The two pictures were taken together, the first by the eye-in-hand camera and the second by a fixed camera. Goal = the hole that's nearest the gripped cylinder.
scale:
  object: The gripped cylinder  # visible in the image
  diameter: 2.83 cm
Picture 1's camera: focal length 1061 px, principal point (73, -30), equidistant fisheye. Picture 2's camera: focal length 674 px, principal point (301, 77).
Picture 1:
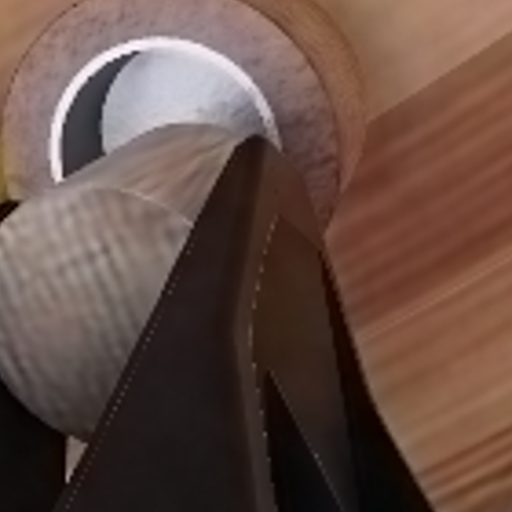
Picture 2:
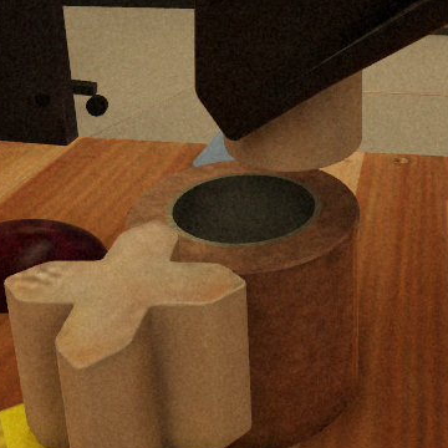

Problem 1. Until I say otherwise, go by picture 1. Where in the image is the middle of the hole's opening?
(162, 156)

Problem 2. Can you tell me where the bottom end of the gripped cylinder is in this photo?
(198, 233)

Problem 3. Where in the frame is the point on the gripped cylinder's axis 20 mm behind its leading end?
(140, 289)

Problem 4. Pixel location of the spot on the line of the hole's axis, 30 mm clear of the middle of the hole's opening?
(86, 211)

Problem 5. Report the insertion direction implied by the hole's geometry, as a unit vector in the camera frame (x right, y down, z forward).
[0.35, -0.03, 0.94]

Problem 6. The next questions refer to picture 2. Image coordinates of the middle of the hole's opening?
(244, 205)

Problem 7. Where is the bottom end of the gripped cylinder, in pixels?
(293, 139)

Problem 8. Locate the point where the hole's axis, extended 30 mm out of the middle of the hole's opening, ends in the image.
(238, 68)

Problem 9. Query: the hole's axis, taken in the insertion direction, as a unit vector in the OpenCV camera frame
[0.01, 0.95, 0.30]

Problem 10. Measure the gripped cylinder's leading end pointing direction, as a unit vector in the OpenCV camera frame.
[0.03, 0.93, 0.36]

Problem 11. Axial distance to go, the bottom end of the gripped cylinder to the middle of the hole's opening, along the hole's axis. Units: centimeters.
1.4 cm

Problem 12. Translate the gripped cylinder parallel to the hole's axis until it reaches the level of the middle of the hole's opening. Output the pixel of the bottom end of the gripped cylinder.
(294, 200)

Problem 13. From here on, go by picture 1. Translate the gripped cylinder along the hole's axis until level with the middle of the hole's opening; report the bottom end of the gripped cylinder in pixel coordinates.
(224, 205)

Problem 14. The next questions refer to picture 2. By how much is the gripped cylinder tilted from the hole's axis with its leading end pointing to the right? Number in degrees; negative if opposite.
1.3

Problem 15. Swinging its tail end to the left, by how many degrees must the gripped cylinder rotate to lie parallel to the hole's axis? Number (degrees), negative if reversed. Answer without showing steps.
-1.3

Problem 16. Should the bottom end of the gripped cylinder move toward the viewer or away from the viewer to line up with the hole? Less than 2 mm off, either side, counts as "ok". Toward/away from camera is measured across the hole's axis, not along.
ok

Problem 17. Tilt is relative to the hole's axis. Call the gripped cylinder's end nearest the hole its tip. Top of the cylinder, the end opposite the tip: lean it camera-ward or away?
Away

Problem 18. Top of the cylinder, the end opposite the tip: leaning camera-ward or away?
Camera-ward
